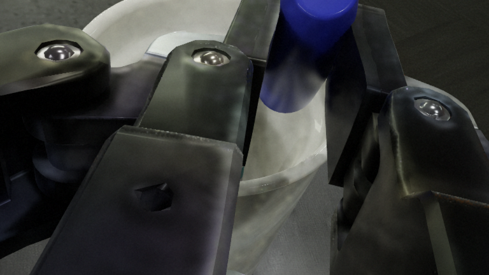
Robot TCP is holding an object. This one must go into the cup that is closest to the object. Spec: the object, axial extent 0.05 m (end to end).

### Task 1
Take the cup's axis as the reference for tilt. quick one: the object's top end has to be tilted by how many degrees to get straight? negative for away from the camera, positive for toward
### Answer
-26°
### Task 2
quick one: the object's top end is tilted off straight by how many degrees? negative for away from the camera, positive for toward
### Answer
+26°
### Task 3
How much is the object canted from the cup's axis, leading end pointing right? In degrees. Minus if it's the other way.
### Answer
0
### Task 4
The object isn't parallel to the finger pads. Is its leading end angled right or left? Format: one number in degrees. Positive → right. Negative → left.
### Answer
0
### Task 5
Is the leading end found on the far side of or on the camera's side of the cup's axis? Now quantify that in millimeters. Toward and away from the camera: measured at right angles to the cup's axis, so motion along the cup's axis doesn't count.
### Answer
8.2 mm to the camera's side
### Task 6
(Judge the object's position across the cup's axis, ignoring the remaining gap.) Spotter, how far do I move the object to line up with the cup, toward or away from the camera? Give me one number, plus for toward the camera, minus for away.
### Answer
-8.2 mm
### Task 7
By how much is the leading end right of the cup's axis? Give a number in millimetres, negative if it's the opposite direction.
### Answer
22.2
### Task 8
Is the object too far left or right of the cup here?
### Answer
right
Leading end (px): [287, 84]
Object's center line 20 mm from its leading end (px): [299, 56]
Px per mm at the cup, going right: 3.2
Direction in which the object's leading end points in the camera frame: [-0.05, 0.22, 0.97]
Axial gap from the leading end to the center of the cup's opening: 6.2 mm
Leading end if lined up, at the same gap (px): [216, 52]
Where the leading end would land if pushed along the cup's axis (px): [282, 98]
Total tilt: 26 degrees
